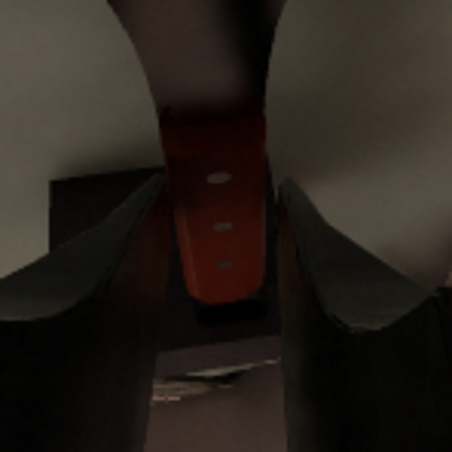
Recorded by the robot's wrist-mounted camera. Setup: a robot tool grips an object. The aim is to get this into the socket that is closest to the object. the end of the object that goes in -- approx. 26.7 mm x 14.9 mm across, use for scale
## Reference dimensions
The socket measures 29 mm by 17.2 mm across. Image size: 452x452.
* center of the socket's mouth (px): (230, 299)
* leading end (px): (224, 282)
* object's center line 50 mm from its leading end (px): (221, 232)
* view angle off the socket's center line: 14°
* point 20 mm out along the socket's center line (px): (229, 284)
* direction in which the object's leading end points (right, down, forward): [-0.01, 0.49, 0.87]

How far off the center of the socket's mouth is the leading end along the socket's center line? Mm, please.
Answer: Unclear from nearly end-on: probably 0 to 23 mm. A look from the side would help.
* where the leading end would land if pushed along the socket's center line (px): (225, 291)

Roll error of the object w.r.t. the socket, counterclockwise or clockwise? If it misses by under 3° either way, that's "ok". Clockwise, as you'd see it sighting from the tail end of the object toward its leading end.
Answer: ok

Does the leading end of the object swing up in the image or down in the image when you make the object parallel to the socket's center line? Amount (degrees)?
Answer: up, 1°

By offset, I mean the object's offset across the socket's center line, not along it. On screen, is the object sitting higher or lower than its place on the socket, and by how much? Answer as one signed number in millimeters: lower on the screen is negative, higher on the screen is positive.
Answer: +2.9 mm

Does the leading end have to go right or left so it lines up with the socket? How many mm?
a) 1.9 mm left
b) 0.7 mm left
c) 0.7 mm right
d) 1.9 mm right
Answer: d

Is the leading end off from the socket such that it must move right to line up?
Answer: yes
